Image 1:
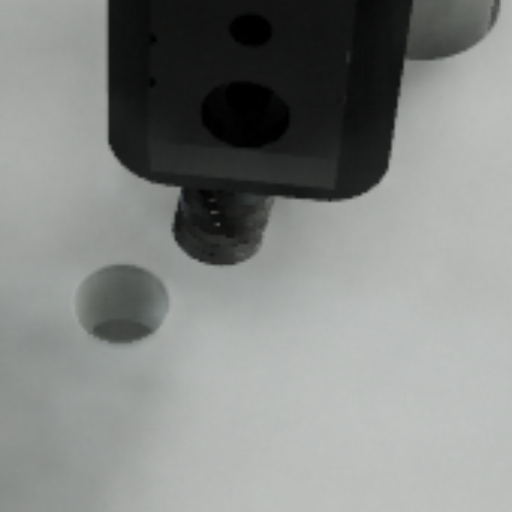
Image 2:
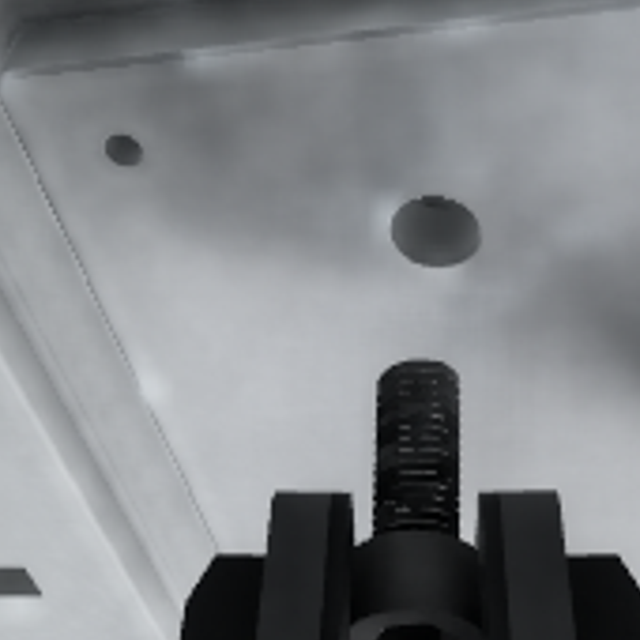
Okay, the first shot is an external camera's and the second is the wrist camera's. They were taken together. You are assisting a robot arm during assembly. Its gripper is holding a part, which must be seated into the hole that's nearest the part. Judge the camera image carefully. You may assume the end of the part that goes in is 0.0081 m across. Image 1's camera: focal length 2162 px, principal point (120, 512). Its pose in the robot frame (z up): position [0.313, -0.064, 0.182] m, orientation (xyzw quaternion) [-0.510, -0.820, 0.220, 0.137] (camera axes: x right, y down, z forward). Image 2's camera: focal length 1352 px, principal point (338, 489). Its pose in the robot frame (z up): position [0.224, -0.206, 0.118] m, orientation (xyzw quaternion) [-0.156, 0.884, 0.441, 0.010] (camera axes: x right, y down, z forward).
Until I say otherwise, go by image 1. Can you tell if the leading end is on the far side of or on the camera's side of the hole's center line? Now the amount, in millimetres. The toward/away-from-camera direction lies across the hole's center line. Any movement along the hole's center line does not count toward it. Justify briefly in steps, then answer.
Image 1: leading end at (216, 235), hole at (120, 302)
Image 2: leading end at (418, 382), hole at (435, 233)
Let g be the gap along the axis, d the offset away from image 1's camera, and s the offset to the right in image 1
s ≈ 8.7 mm
In image 1 it looks 6.0 mm out along the axis: 0.58 g + 0.81 d - 0.03 s = 6.0
In image 2 it looks 14.6 mm out along the axis: 0.66 g - 0.17 d + 0.73 s = 14.6
Solving: g = 12.2 mm, d = -1.0 mm
=> camera's side, 1.0 mm
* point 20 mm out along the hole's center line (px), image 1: (120, 168)
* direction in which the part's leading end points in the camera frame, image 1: [-0.14, 0.57, 0.81]
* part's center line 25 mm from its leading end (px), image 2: (414, 608)
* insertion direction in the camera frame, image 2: [0.15, -0.78, 0.61]
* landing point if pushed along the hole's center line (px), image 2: (432, 297)
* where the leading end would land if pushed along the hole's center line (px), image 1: (211, 315)
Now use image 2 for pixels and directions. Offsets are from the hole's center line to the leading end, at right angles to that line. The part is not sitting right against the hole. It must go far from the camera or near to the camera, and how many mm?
Near to the camera, by 8.7 mm.
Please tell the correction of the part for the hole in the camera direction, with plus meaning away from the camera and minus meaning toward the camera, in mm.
-8.7 mm
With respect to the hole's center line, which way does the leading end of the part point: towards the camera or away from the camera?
towards
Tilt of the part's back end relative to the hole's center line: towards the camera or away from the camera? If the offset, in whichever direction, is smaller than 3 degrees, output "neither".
away
